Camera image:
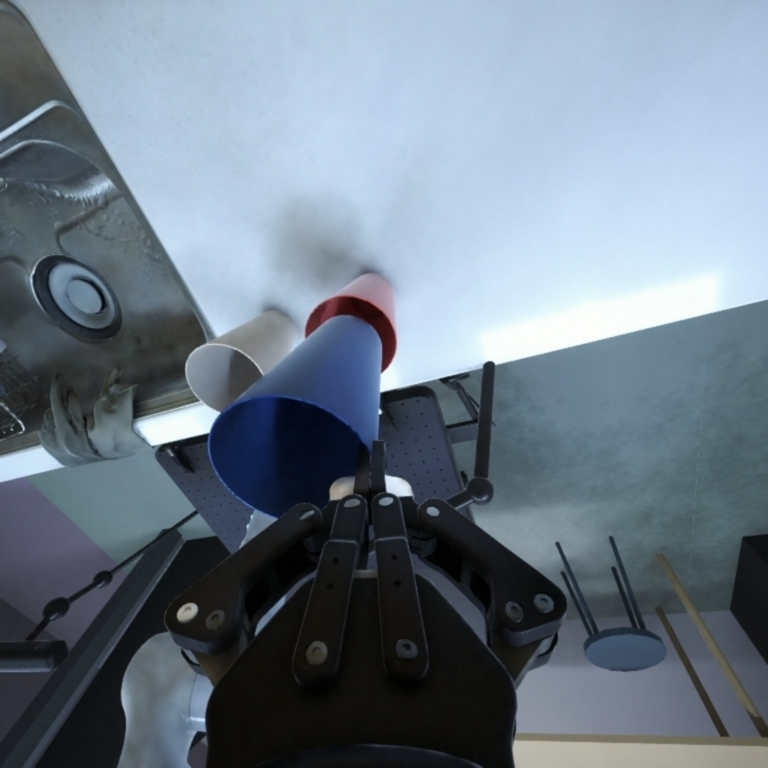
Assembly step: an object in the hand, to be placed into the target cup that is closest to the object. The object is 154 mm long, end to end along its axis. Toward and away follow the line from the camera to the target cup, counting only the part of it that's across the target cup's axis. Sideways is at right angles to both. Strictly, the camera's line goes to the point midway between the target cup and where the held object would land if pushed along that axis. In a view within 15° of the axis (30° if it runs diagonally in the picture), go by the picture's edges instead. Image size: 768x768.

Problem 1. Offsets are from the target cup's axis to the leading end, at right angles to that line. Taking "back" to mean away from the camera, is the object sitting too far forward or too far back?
too far forward
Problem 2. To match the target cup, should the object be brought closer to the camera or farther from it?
Farther
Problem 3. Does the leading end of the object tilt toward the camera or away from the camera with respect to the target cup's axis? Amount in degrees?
0°
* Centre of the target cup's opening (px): [350, 341]
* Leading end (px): [349, 346]
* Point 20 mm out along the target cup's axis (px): [346, 350]
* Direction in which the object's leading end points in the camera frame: [0.12, -0.51, 0.85]
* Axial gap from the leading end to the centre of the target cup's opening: 26.1 mm
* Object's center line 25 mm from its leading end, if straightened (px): [343, 358]
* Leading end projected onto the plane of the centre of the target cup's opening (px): [354, 335]
